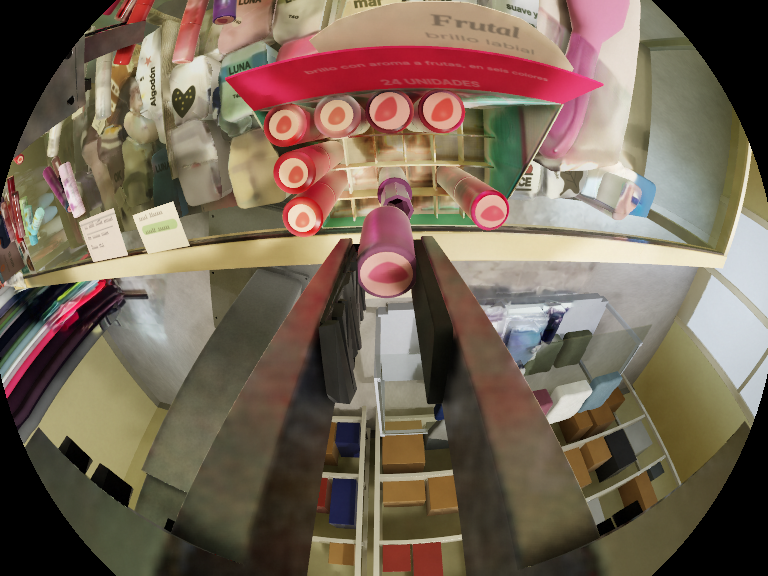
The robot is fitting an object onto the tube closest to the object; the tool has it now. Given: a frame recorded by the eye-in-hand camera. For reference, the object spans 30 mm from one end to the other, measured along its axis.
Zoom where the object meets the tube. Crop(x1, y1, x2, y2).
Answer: crop(300, 140, 440, 280)
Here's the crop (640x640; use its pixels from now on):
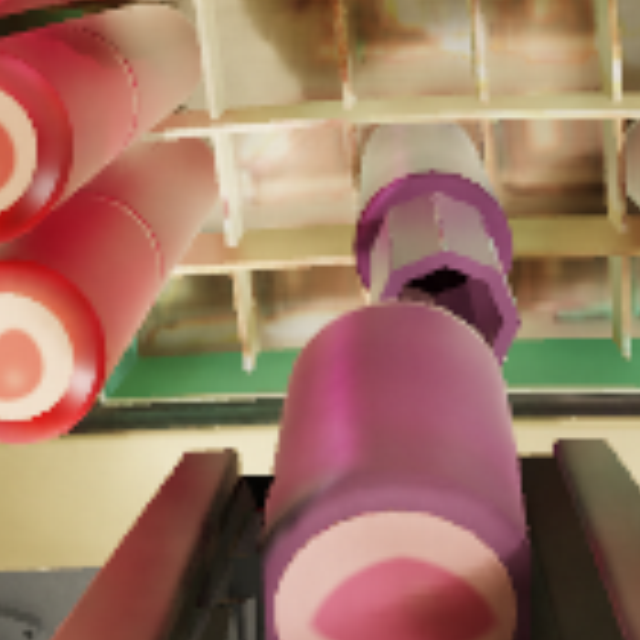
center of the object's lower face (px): [396, 400]
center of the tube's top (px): [445, 322]
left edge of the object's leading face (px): [288, 410]
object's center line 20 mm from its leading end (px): [395, 528]
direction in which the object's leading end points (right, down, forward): [0.01, -0.60, 0.80]
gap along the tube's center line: 11.8 mm
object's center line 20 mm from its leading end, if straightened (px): [399, 510]
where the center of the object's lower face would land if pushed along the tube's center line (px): [394, 353]

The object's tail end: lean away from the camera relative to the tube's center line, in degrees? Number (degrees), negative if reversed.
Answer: 4

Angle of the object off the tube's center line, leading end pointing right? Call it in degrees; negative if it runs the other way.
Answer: 1

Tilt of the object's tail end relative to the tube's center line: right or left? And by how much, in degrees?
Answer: left, 1°

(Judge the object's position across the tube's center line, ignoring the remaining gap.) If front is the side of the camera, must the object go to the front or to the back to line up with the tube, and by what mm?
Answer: To the front, 2.4 mm.

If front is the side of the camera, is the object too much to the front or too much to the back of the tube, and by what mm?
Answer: Too much to the back, 2.4 mm.
